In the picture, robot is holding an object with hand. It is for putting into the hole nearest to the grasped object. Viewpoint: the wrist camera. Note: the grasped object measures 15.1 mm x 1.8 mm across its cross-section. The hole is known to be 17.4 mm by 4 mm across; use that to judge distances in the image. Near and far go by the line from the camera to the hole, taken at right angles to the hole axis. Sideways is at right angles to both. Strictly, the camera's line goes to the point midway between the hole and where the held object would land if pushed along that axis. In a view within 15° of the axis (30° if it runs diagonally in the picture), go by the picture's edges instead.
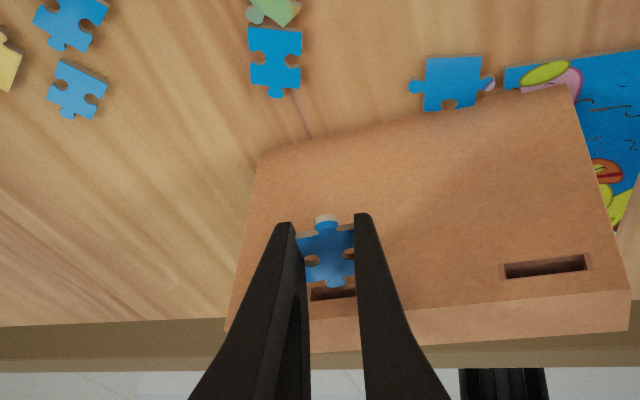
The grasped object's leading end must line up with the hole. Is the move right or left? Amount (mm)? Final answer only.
Left, 0.3 mm
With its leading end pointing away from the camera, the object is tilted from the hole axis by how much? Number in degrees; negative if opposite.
10.6
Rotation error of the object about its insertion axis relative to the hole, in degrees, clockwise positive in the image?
-12.7
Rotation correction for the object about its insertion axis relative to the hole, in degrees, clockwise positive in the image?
+12.7
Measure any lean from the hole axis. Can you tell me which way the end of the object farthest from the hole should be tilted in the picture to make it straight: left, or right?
Left
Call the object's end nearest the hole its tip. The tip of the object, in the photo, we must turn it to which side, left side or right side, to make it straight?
right
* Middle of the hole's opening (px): (340, 291)
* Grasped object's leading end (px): (335, 284)
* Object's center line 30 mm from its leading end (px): (324, 217)
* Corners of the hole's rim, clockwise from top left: (311, 288), (371, 280), (370, 294), (310, 301)
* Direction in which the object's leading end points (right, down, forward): [0.10, 0.61, 0.79]
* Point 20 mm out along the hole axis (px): (309, 254)
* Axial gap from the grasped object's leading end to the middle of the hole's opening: 3.9 mm
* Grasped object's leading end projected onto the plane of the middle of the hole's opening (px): (341, 290)
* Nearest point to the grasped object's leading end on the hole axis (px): (334, 284)
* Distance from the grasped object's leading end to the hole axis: 0.4 mm
